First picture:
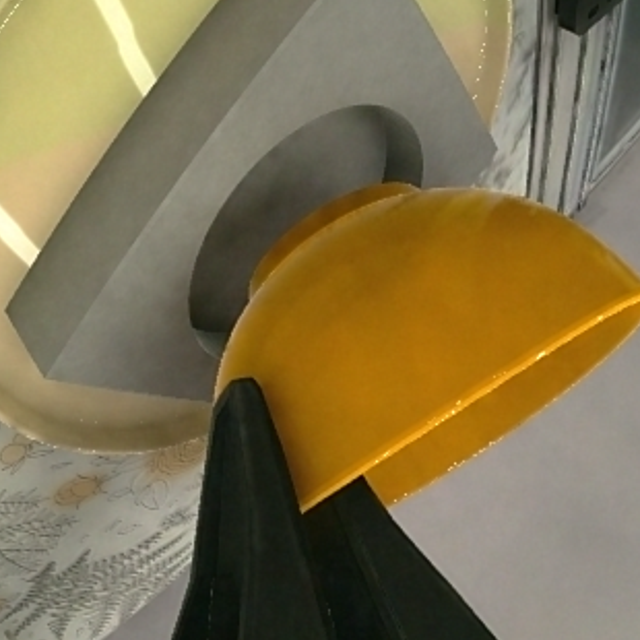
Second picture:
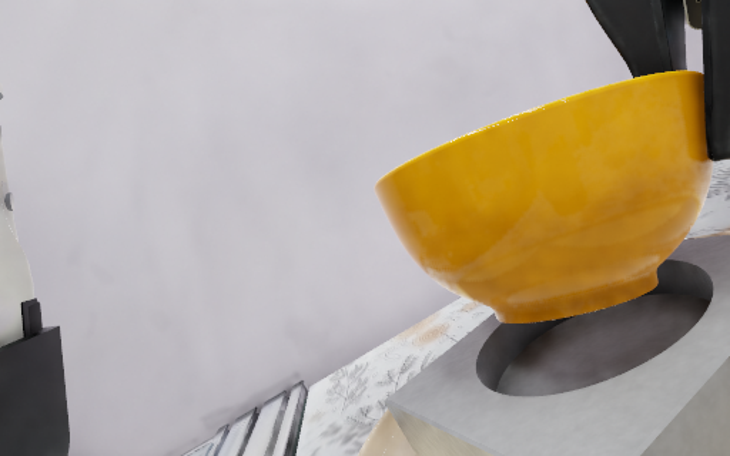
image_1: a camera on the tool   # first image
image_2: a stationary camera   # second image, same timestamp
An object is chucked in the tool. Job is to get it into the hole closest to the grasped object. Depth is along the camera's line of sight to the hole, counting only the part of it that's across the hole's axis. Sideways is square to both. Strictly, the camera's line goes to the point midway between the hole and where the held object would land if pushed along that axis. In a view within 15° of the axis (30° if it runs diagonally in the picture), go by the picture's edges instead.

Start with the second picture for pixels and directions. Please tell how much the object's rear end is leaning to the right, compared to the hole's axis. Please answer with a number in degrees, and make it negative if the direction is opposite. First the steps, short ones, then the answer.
Leading end at [573, 300]
50 mm back along its center line: [530, 164]
If it were straight, that would be at [503, 176]
The difference has a component of 29.9 px to the right
At about 3.01 px/mm, that's 29.9 / 3.01 = 9.9 mm
Its rear end leans asin(9.9 / 50) = 11° that way, so its leading end points to the left
So: 11
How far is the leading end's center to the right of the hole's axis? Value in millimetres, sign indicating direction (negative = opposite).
1.0
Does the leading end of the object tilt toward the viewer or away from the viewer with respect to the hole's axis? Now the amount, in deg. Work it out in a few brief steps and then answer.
If it were straight, the object would be seen about 68° from end-on
It's seen about 80° from end-on
Its rear end leans 80 - 68 = 12° away from the viewer, so its leading end points toward the viewer
So: 12 deg toward
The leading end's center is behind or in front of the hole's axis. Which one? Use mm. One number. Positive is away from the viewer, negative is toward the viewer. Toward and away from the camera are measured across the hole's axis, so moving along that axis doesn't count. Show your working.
The second picture: leading end at [573, 300], hole at [581, 321]
The first picture: leading end at [340, 254], hole at [318, 245]
Let g be the gap along the axis, d the offset away from the second picture's camera, and s the offset to the right in the second picture
s ≈ 1.0 mm
In the second picture it looks 7.1 mm out along the axis: 0.91 g + 0.41 d = 7.1
In the first picture it looks -1.9 mm across the axis (down is positive): 0.55 d + 0.84 s = -1.9
Solving: g = 10.0 mm, d = -5.0 mm
So: -5.0
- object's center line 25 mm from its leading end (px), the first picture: [390, 330]
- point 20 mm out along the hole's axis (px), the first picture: [368, 286]
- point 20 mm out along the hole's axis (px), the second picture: [554, 273]
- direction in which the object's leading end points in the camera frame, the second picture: [0.28, 0.96, -0.07]
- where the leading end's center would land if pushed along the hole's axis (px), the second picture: [587, 325]
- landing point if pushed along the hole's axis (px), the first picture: [315, 233]
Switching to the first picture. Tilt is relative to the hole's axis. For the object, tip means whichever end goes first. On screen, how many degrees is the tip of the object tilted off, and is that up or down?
16°, up
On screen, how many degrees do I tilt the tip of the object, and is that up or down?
16°, down
